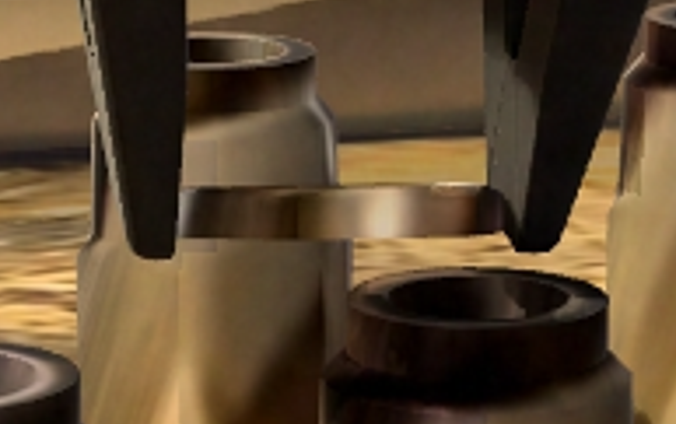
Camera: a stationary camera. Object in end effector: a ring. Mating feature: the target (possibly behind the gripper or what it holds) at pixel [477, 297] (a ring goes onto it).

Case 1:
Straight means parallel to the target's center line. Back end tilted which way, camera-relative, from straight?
Away from the camera.
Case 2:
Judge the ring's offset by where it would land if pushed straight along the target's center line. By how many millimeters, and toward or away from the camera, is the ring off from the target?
4 mm away from the camera.
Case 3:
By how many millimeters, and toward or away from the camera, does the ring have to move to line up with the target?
4 mm toward the camera.
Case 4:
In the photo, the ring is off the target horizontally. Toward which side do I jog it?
The right side
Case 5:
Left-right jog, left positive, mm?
-11 mm
